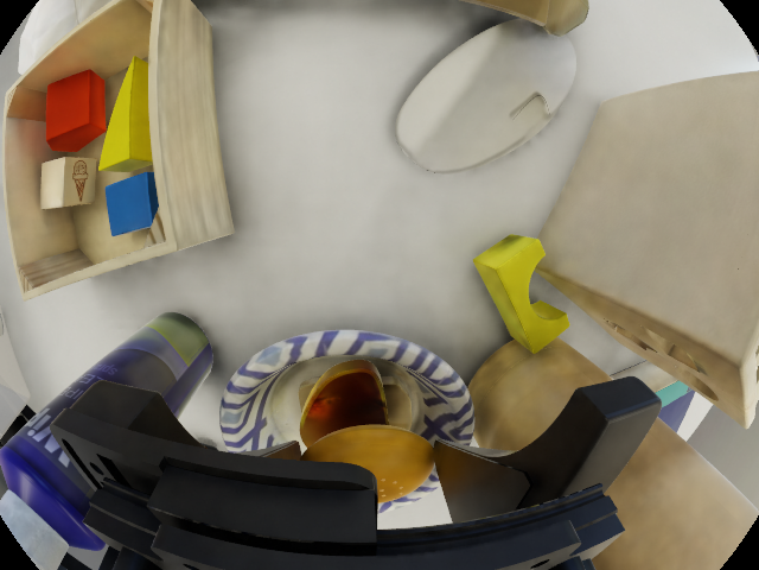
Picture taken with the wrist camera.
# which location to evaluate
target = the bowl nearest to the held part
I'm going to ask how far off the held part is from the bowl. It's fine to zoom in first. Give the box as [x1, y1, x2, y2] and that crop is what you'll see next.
[40, 110, 500, 570]
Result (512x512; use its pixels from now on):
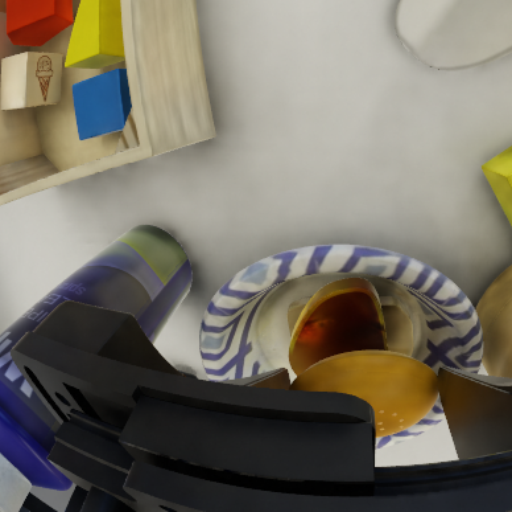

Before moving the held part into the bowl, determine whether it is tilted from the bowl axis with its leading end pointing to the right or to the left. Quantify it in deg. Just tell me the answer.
left, 1°

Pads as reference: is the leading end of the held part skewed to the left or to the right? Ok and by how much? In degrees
Unclear from this view: somewhere between 8° left and 21° right. A closer look or another angle would help.

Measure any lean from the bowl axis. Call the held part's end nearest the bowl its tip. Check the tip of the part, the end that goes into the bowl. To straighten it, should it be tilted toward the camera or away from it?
Away from it

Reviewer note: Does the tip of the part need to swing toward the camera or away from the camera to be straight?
The tip needs to swing 10° away from the camera.

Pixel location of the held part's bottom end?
(362, 389)

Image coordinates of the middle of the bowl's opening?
(341, 380)

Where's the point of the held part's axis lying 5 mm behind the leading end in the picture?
(363, 397)

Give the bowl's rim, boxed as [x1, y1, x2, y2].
[215, 271, 465, 445]

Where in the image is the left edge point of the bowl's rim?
(219, 376)

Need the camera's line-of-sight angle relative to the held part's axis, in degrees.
58°

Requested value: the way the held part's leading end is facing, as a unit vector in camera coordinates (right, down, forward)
[-0.11, -0.43, 0.90]

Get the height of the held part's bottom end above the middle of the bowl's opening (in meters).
0.0078 m

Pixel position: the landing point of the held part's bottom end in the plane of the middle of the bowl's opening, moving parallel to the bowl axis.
(361, 378)

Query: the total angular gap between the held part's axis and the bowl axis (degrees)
10°
